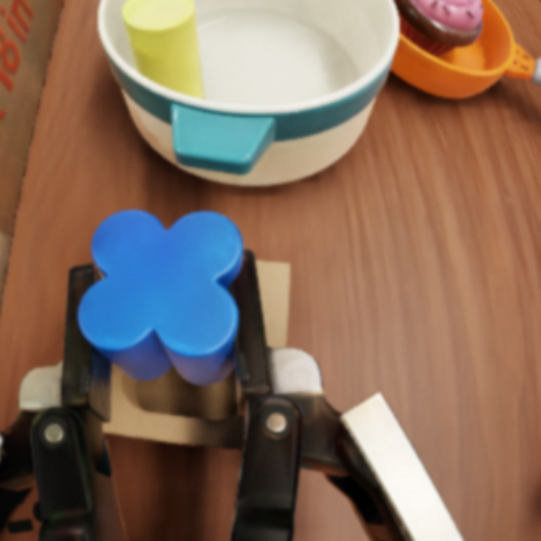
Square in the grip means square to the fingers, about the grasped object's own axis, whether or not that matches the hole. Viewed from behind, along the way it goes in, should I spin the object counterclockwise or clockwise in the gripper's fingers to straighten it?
counterclockwise

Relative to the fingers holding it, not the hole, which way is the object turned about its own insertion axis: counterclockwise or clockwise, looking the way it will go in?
Clockwise

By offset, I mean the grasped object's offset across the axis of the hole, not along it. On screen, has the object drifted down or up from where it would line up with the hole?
Up

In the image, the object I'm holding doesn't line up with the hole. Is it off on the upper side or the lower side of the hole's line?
upper

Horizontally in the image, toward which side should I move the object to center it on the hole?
The right.

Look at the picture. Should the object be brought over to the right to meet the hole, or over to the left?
right

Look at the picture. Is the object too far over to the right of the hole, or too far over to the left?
left

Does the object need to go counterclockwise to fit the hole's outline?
No
